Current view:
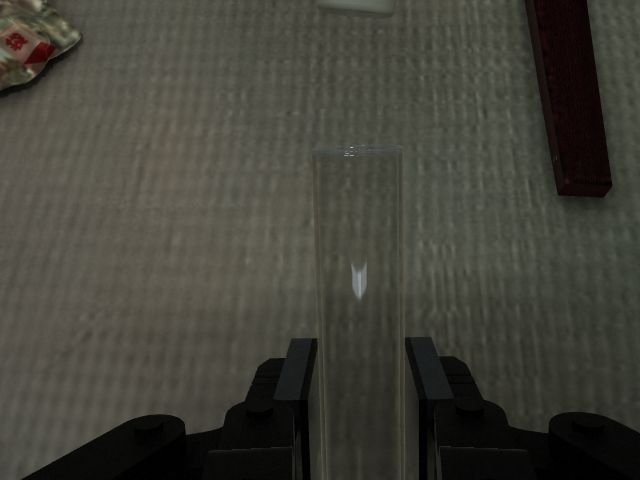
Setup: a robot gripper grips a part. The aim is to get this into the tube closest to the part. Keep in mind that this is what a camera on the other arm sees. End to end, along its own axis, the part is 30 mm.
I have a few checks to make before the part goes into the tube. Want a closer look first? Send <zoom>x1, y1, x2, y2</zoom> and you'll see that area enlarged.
<zoom>220, 0, 470, 250</zoom>
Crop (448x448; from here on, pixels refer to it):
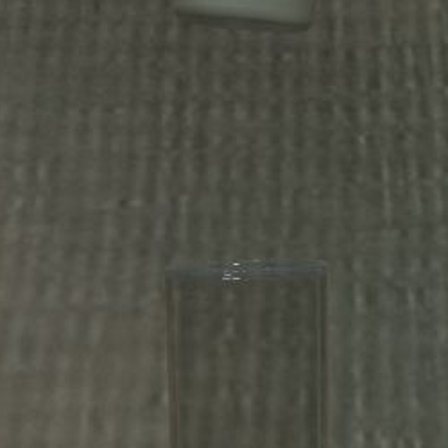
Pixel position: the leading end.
(241, 25)
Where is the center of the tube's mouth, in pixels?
(245, 264)
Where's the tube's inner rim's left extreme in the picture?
(172, 266)
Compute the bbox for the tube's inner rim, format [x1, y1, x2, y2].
[172, 259, 317, 269]
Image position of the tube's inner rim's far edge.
(245, 259)
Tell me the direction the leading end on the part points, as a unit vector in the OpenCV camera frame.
[-0.10, 0.96, 0.25]
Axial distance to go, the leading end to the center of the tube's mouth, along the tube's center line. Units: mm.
28 mm
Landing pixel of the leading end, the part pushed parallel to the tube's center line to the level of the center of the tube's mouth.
(246, 264)
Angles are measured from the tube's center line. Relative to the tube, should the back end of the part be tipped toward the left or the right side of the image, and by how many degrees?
Toward the left side, 7 degrees
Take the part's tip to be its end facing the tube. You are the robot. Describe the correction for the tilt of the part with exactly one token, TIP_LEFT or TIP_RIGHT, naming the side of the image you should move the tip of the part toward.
TIP_RIGHT
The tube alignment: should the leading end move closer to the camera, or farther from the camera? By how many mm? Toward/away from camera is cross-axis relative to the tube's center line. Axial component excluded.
Unclear from this view: somewhere between 3 mm closer and 11 mm farther. A closer look or another angle would help.
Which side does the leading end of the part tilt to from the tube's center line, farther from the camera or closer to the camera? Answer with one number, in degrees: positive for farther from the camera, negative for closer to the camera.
3
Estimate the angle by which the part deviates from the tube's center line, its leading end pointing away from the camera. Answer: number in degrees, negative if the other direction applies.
3
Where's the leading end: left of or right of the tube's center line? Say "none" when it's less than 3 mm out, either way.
none
